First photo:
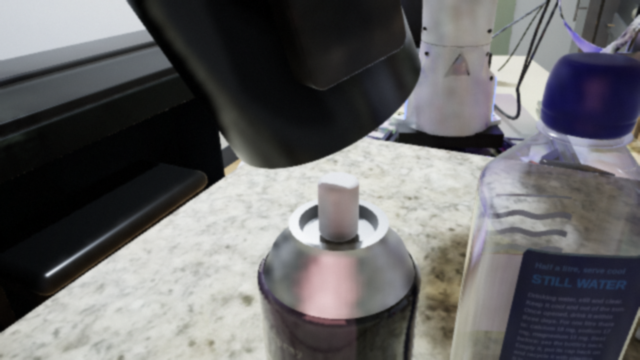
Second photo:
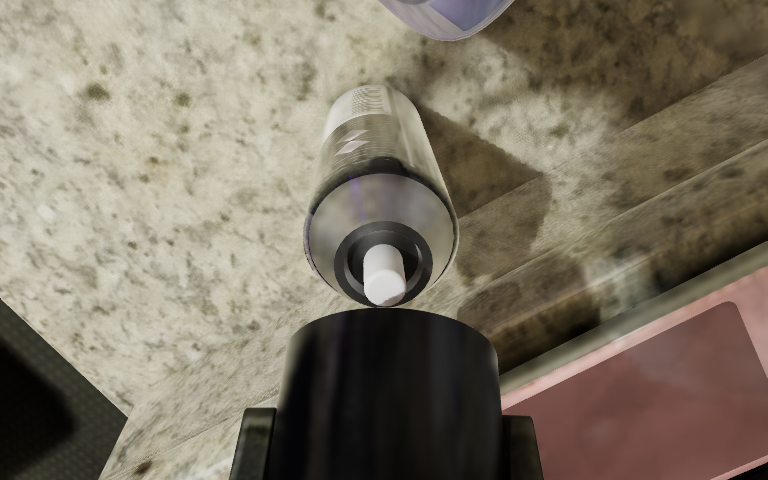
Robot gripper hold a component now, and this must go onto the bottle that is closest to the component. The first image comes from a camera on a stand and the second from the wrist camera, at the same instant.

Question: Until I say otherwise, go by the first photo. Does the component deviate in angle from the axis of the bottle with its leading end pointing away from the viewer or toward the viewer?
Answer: Away
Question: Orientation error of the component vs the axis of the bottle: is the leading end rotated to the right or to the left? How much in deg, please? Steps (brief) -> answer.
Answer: Leading end at (322, 99)
10 mm back along its center line: (304, 65)
If it were straight, that would be at (321, 59)
The difference has a component of 16.4 px to the left
At about 4.12 px/mm, that's 16.4 / 4.12 = 4.0 mm
Its tail end leans asin(4.0 / 10) = 24° that way, so its leading end points to the right
Answer: Right, 24 degrees
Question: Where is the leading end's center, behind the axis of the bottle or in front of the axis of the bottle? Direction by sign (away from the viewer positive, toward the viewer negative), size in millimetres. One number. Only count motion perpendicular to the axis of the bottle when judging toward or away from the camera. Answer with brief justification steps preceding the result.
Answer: The first photo: leading end at (322, 99), bottle at (338, 179)
The second photo: leading end at (390, 361), bottle at (385, 290)
Let g be the gap along the axis, d the offset away from the first photo's camera, and s the offset to the right in the first photo
s ≈ -4.2 mm
In the first photo it looks 20.5 mm out along the axis: 0.89 g + 0.46 d + 0.01 s = 20.5
In the second photo it looks 17.5 mm out along the axis: 0.52 g - 0.54 d - 0.66 s = 17.5
Solving: g = 24.8 mm, d = -3.4 mm
Answer: -3.4
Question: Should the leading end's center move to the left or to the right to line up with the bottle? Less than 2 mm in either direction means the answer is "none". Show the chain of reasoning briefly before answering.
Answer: Leading end at (322, 99), bottle at (338, 179)
Gap along the axis ≈ 24.9 mm
Pushed straight on, it lands at (323, 185)
Its miss has a component of 14.8 px to the left
Scale that way ≈ 3.54 px/mm
Offset = 14.8 / 3.54 = 4.2 mm
Answer: Right
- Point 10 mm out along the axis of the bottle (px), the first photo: (338, 147)
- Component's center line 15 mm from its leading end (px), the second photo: (388, 421)
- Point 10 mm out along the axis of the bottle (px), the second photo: (386, 309)
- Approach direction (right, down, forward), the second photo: [-0.04, -0.44, 0.90]
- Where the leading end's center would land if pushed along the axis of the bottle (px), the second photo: (386, 306)
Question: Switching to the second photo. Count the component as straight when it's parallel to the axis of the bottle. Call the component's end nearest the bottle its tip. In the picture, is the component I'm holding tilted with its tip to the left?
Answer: No
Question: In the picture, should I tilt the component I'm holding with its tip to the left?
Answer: Yes
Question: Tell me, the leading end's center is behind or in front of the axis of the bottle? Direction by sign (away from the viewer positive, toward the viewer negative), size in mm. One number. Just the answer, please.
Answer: 5.4
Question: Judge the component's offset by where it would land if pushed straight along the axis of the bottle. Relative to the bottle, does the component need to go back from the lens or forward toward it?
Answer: Forward toward the lens, 5.4 mm.
